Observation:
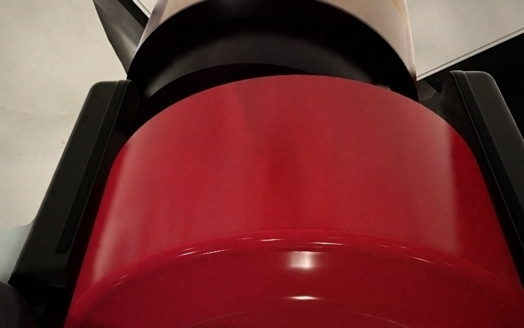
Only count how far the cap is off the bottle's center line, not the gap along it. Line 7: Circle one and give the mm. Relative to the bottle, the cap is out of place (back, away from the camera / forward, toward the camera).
Forward, toward the camera, 3.2 mm

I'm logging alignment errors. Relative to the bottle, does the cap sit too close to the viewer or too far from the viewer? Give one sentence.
It sits too close to the viewer.

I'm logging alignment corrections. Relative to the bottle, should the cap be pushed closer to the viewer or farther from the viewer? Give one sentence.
It should be pushed farther from the viewer.

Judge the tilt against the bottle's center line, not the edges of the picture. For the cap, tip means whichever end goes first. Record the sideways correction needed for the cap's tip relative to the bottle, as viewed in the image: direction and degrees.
Right, 5°

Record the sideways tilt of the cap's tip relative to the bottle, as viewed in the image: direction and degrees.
Left, 5°

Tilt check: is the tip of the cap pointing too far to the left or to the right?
left

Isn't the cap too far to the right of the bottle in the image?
Yes

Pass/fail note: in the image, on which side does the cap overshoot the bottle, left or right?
Right

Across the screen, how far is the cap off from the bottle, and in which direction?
5.1 mm to the right
